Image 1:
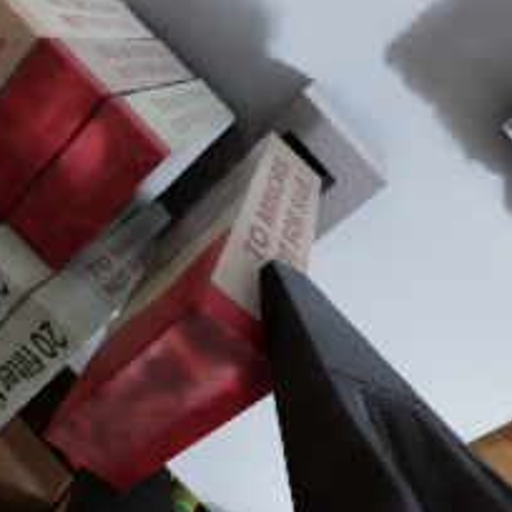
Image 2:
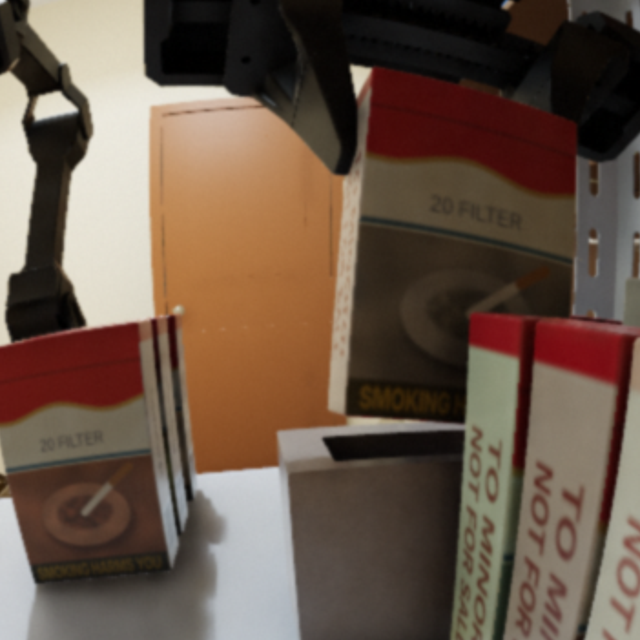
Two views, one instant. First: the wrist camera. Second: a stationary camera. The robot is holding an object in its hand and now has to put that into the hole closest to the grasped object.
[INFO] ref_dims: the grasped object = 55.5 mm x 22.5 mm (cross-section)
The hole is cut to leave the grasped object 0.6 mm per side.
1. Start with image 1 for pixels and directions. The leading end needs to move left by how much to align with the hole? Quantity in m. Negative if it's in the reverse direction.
-0.003
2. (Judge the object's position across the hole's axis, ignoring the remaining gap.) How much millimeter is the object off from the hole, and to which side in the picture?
3 mm to the left
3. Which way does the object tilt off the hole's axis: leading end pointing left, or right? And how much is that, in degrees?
Left, 1°
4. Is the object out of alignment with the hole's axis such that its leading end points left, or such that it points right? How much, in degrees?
Left, 1°
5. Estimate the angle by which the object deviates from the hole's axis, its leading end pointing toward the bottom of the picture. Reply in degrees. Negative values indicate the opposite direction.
-10
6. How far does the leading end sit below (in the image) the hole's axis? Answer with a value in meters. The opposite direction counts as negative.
-0.002
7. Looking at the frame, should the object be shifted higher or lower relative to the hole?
Lower
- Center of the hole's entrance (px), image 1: (253, 209)
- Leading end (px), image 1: (239, 207)
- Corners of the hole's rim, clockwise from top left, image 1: (176, 234), (289, 128), (337, 181), (221, 281)
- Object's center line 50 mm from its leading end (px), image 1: (202, 296)
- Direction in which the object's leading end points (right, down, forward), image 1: [0.17, -0.47, 0.86]
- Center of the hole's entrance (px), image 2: (435, 441)
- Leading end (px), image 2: (443, 420)
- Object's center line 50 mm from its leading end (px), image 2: (458, 230)
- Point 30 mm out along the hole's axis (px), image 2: (438, 327)
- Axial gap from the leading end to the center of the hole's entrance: 0.007 m
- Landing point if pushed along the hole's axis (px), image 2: (442, 445)
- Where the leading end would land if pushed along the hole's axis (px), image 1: (243, 202)
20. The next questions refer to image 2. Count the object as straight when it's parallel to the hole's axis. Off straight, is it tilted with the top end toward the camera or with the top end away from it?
Top away
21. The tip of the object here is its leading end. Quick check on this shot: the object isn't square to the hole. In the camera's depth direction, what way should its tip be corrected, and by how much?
Away from the camera, 10°
